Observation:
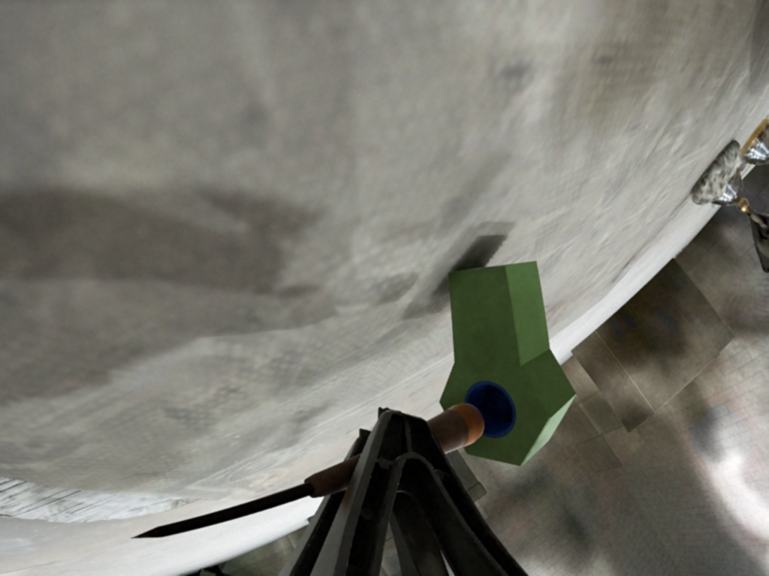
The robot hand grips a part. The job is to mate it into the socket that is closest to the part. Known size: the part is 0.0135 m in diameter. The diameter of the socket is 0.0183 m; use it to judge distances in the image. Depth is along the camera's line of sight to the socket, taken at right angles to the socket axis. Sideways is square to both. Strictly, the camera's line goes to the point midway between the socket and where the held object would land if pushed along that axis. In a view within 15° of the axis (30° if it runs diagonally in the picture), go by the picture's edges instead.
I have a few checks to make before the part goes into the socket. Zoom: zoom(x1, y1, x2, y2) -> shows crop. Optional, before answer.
zoom(390, 350, 530, 490)
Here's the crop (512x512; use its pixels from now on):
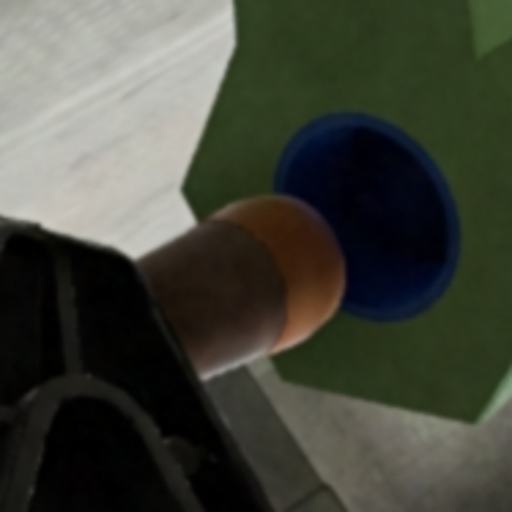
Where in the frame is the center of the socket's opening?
[362, 219]
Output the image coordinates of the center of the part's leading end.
[294, 258]
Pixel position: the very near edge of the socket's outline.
[430, 175]
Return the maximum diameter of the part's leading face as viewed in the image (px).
131
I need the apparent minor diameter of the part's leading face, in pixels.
106
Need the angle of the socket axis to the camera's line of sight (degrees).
40
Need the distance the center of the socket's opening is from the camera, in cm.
13.5 cm
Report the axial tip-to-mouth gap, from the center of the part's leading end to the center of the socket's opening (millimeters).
7.9
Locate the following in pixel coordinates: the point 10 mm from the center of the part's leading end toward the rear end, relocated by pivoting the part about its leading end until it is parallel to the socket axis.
[225, 300]
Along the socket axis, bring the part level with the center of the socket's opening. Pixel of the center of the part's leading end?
[343, 228]
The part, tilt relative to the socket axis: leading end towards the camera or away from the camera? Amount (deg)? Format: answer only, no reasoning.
6° away
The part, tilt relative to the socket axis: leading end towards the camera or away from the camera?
Away
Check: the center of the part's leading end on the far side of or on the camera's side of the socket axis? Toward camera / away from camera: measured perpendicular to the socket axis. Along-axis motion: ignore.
Far side
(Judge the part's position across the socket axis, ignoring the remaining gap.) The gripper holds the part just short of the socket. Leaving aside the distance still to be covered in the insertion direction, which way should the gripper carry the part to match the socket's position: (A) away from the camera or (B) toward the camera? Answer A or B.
B
